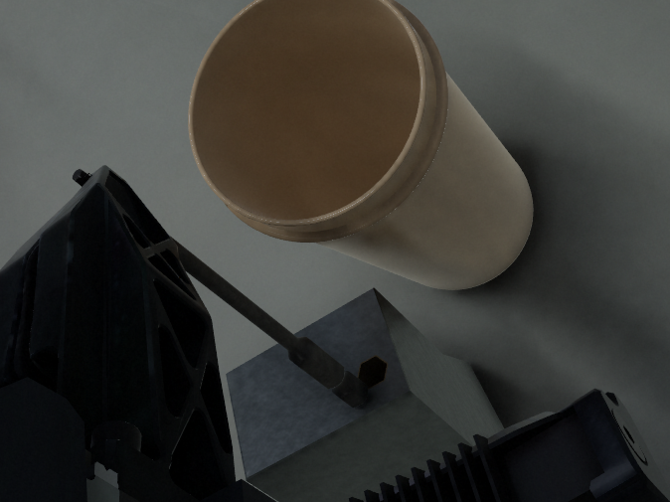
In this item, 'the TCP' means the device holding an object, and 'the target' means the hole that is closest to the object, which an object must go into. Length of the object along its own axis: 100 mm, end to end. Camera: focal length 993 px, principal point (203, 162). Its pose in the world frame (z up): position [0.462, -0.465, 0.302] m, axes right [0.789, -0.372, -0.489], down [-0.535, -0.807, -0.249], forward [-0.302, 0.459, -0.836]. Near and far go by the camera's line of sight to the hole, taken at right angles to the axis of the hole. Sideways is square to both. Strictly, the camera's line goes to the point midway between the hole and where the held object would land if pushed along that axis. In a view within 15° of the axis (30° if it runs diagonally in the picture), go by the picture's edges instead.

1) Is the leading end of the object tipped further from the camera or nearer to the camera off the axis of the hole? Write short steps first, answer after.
If it were straight, the object would be seen about 39° from end-on
It's seen about 38° from end-on
Its back end leans 39 - 38 = 1° nearer to the camera, so its leading end points further from the camera
Answer: further
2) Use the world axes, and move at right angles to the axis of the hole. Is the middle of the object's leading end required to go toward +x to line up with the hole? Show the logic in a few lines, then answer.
Move toward the bottom of the picture ≈ -6.5 mm, along [-0.90, -0.41, 0.18]
Move further from the camera ≈ 1.8 mm, along [-0.44, 0.82, -0.36]
x: -6.5 × -0.9 + 1.8 × -0.44 = 5.1 mm
Answer: yes
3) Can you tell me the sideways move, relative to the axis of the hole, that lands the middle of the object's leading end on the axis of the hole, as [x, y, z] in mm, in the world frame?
[5.0, 4.1, -1.8]
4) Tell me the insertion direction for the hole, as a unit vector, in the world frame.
[0.00, -0.40, -0.91]
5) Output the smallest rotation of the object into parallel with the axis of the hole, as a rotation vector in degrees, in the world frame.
[-2, 0, 0]
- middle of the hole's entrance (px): (372, 371)
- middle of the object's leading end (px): (357, 395)
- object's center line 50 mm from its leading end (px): (237, 300)
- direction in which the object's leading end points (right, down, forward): [0.59, 0.53, 0.60]
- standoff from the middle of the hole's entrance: 0.9 mm
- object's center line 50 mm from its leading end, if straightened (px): (235, 294)
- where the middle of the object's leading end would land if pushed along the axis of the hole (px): (359, 396)
